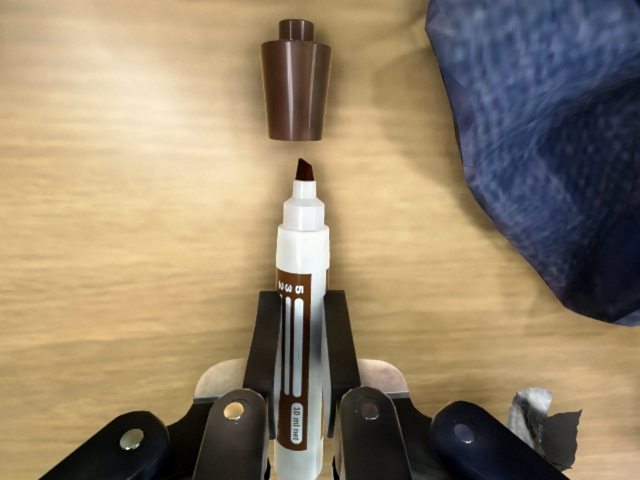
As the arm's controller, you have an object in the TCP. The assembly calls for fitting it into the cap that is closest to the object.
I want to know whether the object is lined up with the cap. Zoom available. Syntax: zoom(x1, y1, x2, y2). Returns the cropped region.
zoom(250, 90, 420, 260)
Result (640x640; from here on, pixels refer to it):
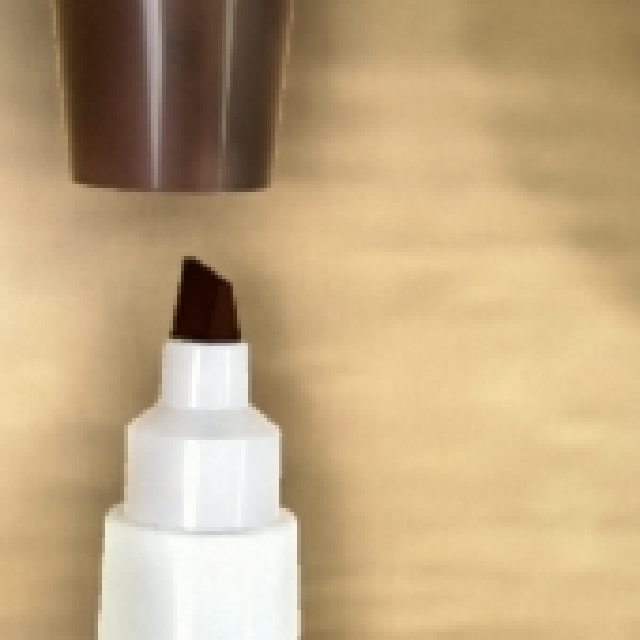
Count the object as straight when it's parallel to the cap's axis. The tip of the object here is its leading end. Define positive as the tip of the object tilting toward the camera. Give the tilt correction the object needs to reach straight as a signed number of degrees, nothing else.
6
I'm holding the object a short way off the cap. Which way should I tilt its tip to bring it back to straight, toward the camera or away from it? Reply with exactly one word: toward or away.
toward
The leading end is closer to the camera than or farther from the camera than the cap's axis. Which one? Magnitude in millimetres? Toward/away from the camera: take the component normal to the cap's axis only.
Unclear from this view: probably between 0.0 mm and 15.0 mm farther. A closer look or another angle would help.
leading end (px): (203, 257)
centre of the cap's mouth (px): (171, 184)
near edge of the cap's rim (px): (170, 192)
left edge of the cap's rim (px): (78, 181)
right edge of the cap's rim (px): (264, 187)
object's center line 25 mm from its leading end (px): (197, 564)
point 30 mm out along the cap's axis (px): (168, 557)
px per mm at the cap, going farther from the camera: 1.1
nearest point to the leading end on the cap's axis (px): (171, 260)
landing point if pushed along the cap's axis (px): (205, 183)
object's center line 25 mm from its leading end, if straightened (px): (198, 555)
